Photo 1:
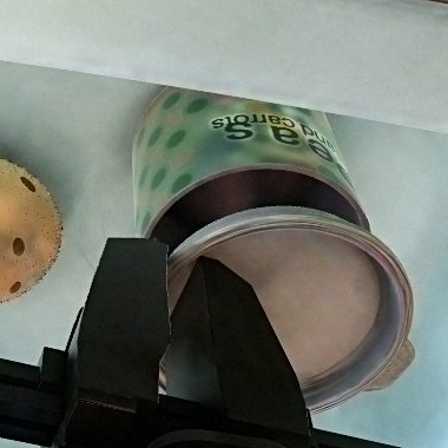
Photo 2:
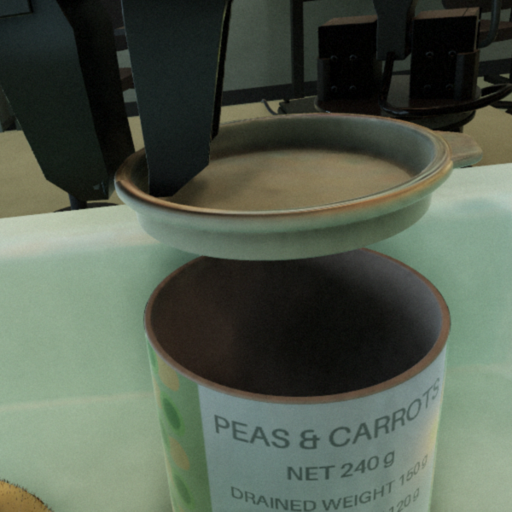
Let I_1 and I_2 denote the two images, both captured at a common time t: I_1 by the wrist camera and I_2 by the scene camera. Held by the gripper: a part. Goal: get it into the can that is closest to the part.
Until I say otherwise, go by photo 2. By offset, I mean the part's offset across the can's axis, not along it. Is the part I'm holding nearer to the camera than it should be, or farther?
It's farther than it should be.

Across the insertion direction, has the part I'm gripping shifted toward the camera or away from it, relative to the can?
It has shifted away from the camera.

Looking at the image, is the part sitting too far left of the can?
Yes

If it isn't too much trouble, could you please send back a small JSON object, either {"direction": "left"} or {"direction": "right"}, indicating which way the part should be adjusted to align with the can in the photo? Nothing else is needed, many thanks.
{"direction": "right"}

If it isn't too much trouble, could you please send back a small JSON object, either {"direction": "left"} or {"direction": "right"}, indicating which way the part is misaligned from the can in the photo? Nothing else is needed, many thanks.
{"direction": "left"}
